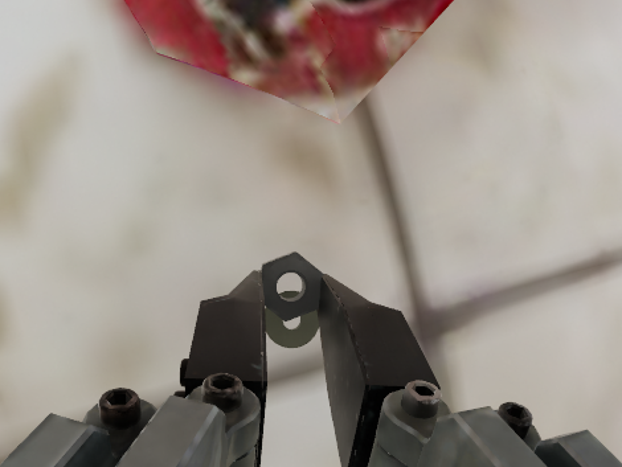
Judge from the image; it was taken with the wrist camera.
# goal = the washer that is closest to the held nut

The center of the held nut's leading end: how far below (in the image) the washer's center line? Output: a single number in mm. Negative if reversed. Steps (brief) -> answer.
Leading end at (288, 284), washer at (292, 319)
Gap along the axis ≈ 9.5 mm
Pushed straight on, it lands at (280, 285)
Its miss has a component of 34.5 px toward the top of the picture
Scale that way ≈ 3.65 px/mm
Offset = 34.5 / 3.65 = 9.5 mm
So: -9.5

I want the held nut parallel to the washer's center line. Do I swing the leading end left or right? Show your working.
Leading end at (288, 284)
10 mm back along its center line: (291, 288)
If it were straight, that would be at (297, 284)
The difference has a component of 5.5 px left
At about 4.13 px/mm, that's 5.5 / 4.13 = 1.3 mm
Its rear end leans asin(1.3 / 10) = 7° that way, so its leading end points right
So: Left

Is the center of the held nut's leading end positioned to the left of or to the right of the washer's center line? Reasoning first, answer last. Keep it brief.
Leading end at (288, 284), washer at (292, 319)
Gap along the axis ≈ 9.5 mm
Pushed straight on, it lands at (280, 285)
Its miss has a component of 11.8 px left
Scale that way ≈ 3.57 px/mm
Offset = 11.8 / 3.57 = 3.3 mm
So: Left

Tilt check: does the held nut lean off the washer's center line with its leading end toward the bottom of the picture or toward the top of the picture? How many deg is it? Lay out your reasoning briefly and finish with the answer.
Leading end at (288, 284)
10 mm back along its center line: (291, 288)
If it were straight, that would be at (297, 284)
The difference has a component of 4.0 px toward the bottom of the picture
At about 4.23 px/mm, that's 4.0 / 4.23 = 0.9 mm
Its rear end leans asin(0.9 / 10) = 5° that way, so its leading end points toward the top of the picture
So: 5° up
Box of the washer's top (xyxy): [264, 290, 320, 348]
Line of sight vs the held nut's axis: 7°
